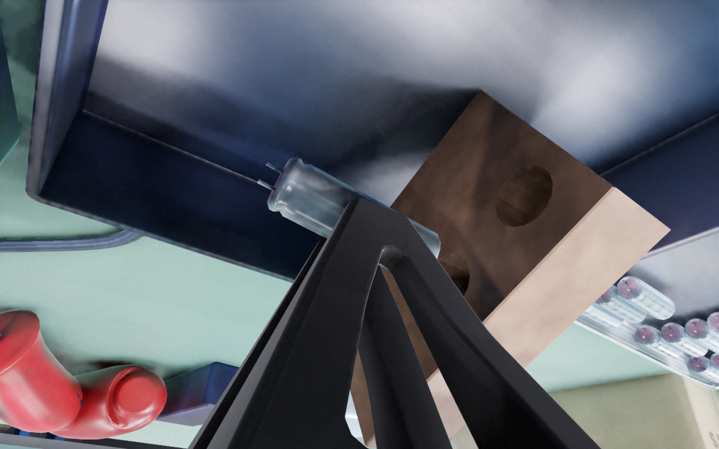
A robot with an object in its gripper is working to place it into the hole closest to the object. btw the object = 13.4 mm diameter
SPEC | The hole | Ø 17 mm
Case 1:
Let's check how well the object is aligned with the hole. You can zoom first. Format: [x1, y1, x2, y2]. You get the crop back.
[220, 79, 590, 449]
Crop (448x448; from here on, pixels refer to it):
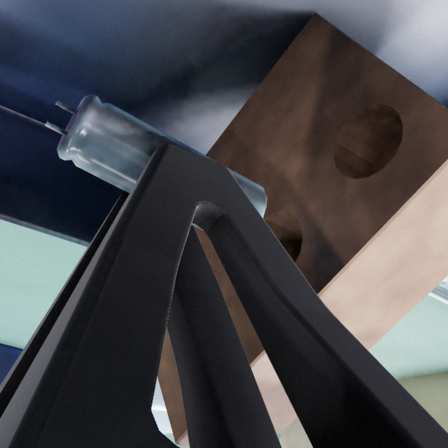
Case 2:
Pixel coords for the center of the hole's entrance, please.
[273, 246]
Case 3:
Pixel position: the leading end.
[249, 216]
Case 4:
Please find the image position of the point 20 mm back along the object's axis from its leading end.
[165, 172]
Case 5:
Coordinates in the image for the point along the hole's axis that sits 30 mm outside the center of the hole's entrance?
[171, 201]
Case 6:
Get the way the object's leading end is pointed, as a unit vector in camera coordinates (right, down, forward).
[0.85, 0.45, 0.26]
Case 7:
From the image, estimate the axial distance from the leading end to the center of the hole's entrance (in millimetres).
16.6
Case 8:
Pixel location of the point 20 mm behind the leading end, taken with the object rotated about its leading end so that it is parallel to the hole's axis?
[172, 182]
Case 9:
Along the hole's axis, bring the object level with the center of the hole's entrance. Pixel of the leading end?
[303, 241]
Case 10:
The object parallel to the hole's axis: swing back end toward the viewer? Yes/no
yes
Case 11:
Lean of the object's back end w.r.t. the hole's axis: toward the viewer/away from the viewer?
away
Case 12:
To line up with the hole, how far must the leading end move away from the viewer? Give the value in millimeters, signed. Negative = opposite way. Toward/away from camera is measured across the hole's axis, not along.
8.4
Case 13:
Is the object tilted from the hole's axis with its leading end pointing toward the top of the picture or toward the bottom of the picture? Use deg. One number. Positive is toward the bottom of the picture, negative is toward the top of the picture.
3
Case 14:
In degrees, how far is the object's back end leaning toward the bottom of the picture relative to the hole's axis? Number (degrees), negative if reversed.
-3
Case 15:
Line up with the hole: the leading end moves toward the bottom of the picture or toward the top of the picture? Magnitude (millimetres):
3.6 mm down
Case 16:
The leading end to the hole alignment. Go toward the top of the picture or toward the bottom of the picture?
down
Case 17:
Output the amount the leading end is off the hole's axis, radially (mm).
9.1
